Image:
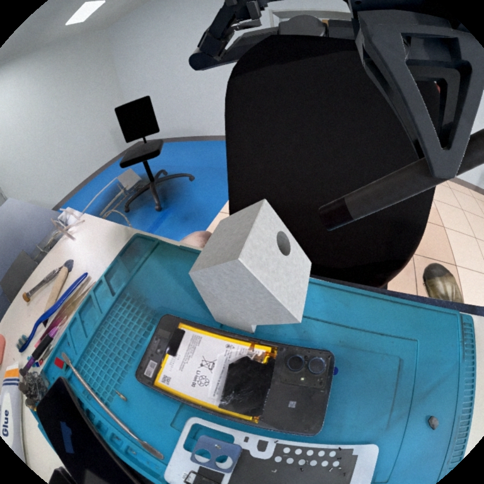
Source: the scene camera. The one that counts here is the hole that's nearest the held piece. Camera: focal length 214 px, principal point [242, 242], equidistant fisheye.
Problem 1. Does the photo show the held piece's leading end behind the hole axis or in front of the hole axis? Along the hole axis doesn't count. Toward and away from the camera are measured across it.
behind

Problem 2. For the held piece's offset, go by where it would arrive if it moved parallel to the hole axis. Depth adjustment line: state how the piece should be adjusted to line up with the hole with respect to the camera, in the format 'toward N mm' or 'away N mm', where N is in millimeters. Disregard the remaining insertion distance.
toward 9.1 mm

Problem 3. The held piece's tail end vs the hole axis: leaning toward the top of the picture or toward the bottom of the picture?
up

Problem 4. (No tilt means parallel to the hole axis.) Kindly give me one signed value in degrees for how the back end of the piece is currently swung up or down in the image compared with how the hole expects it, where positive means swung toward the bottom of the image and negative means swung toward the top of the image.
-4°

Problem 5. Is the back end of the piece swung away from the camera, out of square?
No

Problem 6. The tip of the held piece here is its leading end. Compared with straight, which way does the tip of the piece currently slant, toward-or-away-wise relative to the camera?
Away from the camera

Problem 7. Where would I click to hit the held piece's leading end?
[324, 219]

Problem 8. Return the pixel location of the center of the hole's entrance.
[283, 243]

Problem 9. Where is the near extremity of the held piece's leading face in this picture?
[320, 220]

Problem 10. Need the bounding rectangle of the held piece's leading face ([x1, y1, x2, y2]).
[318, 207, 330, 231]

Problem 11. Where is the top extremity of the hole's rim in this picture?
[279, 231]

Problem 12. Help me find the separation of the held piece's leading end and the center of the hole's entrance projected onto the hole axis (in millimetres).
29.9 mm

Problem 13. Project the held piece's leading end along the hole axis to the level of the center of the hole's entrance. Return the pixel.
[286, 232]

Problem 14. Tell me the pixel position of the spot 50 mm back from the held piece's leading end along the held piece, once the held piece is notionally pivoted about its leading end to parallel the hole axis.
[396, 194]

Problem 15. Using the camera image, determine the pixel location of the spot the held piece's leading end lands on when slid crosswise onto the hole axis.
[323, 230]
